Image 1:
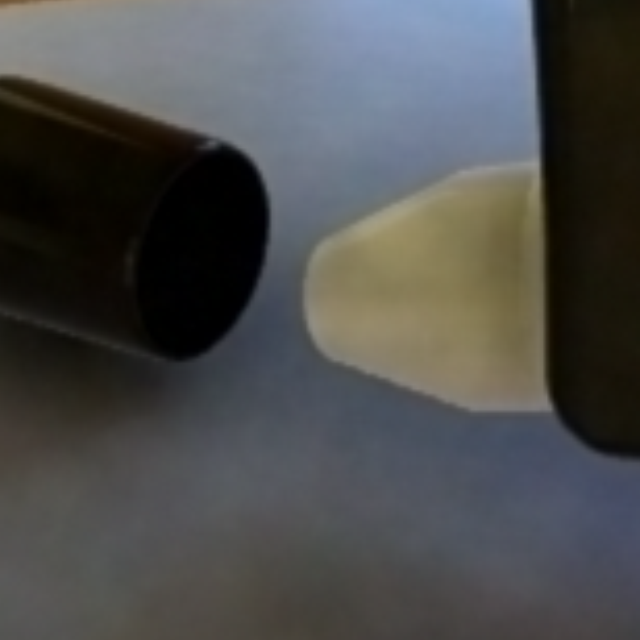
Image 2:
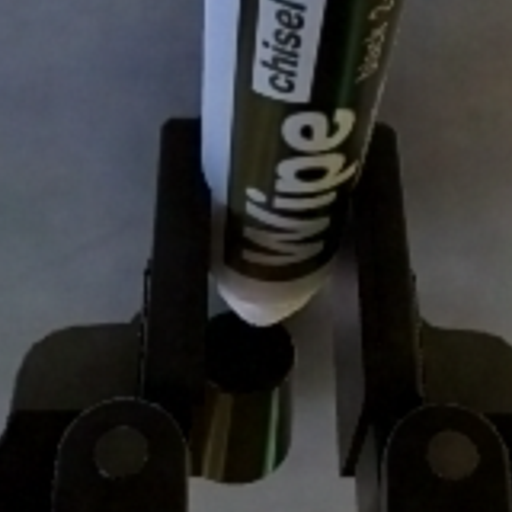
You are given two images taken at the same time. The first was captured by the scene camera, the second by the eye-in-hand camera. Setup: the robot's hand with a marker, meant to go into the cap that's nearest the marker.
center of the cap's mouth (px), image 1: (205, 255)
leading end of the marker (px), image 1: (338, 297)
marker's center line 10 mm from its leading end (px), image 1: (478, 289)
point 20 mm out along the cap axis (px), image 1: (453, 329)
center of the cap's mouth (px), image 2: (243, 349)
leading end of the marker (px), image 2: (262, 300)
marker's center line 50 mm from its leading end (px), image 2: (288, 112)
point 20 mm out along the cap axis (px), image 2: (253, 261)
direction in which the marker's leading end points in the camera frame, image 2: [-0.11, 0.55, 0.83]
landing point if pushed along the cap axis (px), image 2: (255, 352)
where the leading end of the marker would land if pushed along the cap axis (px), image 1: (189, 252)

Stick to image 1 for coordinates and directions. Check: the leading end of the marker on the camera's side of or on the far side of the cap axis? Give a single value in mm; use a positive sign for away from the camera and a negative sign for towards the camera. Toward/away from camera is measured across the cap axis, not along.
-1.9

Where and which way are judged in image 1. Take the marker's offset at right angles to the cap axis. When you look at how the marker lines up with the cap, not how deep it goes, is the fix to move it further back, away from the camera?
Yes

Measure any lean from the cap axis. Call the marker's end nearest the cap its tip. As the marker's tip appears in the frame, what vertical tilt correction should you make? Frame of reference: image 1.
Tip tilted up

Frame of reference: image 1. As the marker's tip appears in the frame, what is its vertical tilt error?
Tip tilted down
